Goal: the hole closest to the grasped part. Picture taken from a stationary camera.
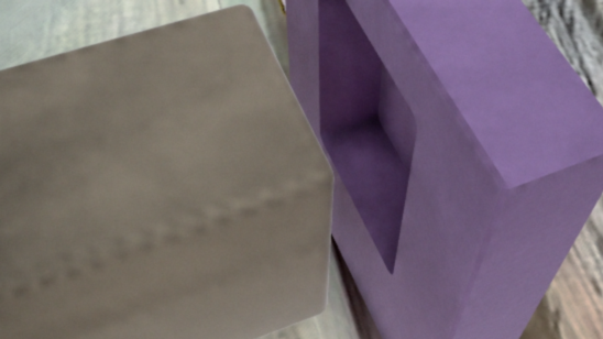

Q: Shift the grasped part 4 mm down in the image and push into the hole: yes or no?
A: No. That move goes the wrong way. Shift the grasped part 4 mm up in the image. Then guide it straight in.

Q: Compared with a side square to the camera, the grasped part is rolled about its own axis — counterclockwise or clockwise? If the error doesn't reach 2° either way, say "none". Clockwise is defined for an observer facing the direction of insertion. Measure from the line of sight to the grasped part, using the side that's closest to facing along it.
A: Counterclockwise
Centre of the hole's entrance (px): (358, 131)
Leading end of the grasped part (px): (293, 169)
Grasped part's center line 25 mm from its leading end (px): (193, 203)
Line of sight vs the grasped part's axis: 79°
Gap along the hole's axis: 18 mm
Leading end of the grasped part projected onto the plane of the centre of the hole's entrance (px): (362, 145)
